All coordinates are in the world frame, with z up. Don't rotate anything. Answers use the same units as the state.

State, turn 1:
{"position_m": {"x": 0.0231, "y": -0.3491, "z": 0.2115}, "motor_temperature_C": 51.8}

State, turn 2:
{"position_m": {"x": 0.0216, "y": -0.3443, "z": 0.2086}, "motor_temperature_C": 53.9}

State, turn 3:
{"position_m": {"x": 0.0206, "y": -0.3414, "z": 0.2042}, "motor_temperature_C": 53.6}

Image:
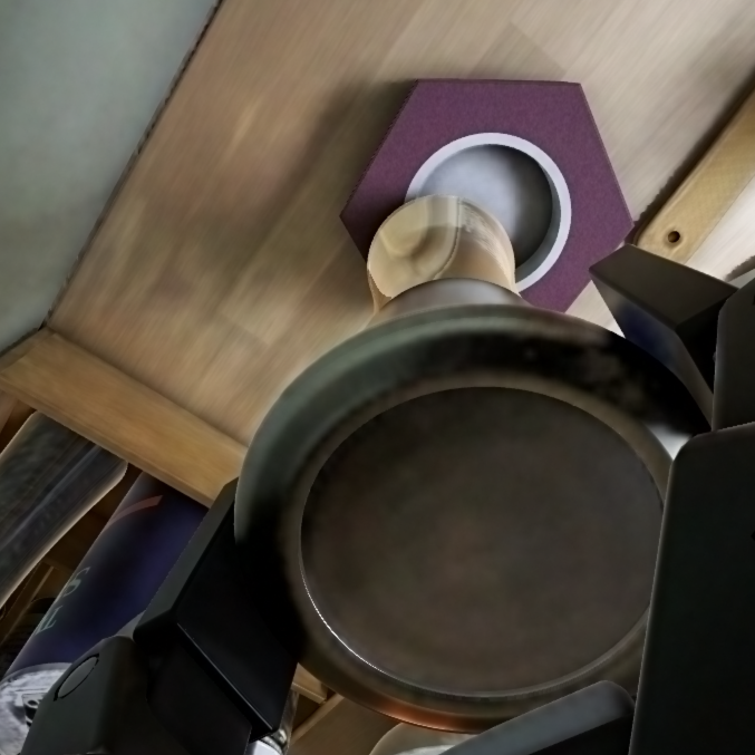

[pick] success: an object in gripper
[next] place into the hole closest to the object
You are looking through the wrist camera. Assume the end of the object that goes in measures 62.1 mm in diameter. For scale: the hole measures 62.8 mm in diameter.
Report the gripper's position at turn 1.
{"x": 0.0231, "y": -0.3491, "z": 0.2115}

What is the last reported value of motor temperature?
53.6 C
